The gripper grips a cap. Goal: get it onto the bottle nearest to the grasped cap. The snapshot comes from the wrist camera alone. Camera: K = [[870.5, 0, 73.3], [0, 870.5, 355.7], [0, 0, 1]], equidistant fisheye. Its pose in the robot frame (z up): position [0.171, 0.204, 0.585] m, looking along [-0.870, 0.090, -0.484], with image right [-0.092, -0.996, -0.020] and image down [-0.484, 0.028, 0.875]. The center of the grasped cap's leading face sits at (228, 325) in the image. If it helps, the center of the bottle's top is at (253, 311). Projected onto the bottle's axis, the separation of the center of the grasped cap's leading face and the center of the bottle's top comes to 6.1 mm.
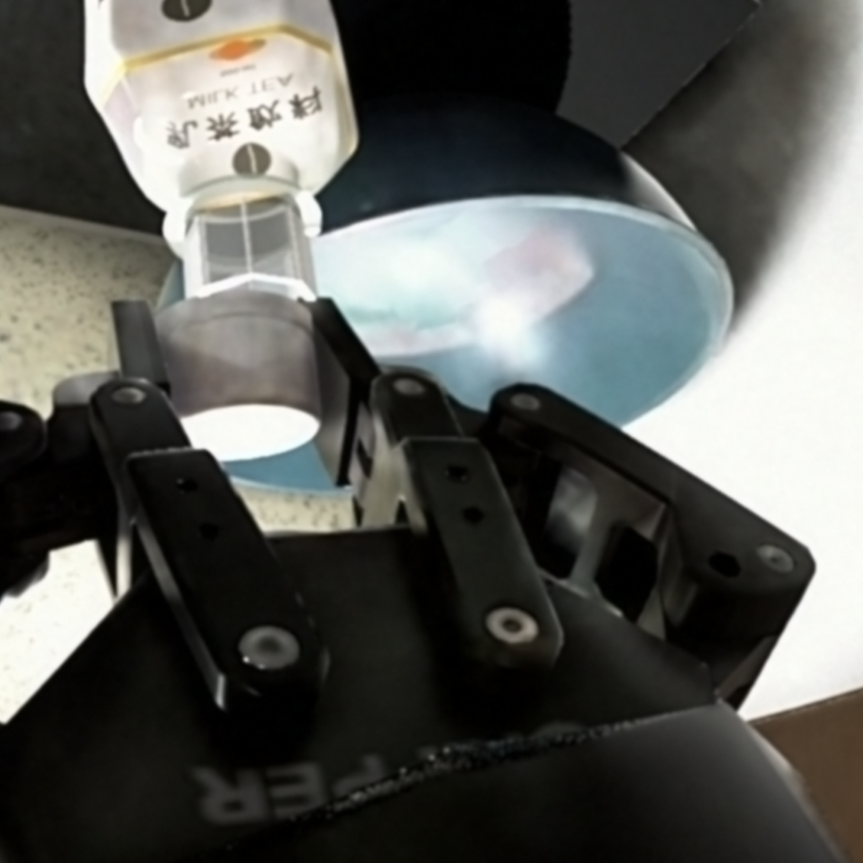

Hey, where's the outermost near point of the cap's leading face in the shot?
(224, 289)
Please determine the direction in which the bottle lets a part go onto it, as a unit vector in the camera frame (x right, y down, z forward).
[0.02, -0.87, 0.48]
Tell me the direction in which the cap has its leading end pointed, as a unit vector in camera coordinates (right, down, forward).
[-0.02, -0.92, 0.38]
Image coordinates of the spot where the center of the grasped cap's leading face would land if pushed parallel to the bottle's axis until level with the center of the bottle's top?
(226, 299)
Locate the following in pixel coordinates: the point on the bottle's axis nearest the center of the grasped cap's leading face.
(256, 337)
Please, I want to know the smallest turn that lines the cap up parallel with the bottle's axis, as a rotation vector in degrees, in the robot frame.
[-1, 7, 0]
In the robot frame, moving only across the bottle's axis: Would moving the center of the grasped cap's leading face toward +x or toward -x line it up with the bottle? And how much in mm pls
4.8 mm -x
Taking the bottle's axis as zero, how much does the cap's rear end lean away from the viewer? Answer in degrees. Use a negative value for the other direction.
+7
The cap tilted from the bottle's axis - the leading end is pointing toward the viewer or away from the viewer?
toward
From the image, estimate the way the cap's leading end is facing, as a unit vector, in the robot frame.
[0.12, 0.03, -0.99]
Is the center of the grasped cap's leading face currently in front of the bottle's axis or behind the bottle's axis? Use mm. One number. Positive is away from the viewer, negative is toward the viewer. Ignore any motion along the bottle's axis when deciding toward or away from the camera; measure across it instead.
-5.4
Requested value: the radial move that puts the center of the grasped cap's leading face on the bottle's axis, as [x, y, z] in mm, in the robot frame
[-4.8, -5.6, 0.0]
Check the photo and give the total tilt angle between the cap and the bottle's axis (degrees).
7
